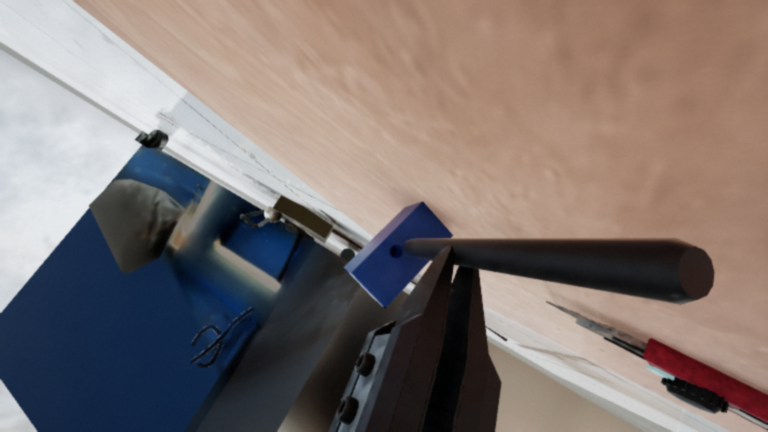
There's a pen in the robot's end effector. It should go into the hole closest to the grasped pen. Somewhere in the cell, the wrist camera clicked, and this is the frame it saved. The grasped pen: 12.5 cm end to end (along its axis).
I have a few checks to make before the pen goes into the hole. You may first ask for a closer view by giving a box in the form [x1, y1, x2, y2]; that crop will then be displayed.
[350, 180, 450, 280]
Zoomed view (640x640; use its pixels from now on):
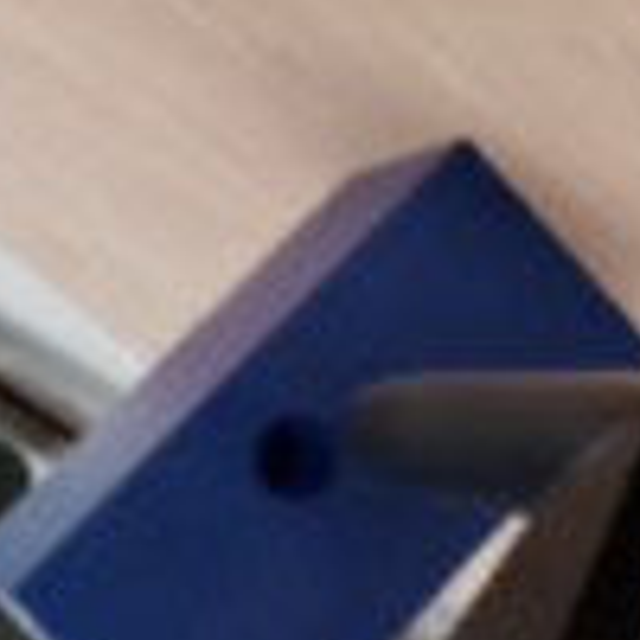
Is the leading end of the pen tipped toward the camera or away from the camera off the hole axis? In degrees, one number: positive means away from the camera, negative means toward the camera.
0
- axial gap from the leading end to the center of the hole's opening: 4.4 mm
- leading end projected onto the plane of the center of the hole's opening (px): [312, 427]
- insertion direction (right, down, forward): [-0.25, 0.08, 0.96]
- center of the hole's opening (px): [295, 458]
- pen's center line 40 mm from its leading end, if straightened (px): [519, 443]
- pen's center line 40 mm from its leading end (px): [523, 444]
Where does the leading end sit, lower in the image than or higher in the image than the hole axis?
higher
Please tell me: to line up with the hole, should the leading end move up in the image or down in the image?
down
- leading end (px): [327, 428]
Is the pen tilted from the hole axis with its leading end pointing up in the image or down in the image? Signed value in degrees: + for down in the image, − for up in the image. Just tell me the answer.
0
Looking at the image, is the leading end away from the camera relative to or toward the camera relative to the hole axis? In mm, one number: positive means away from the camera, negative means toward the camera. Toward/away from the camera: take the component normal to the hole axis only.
1.2
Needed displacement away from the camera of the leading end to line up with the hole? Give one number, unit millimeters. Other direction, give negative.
-1.2
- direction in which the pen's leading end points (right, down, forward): [-0.26, 0.07, 0.96]
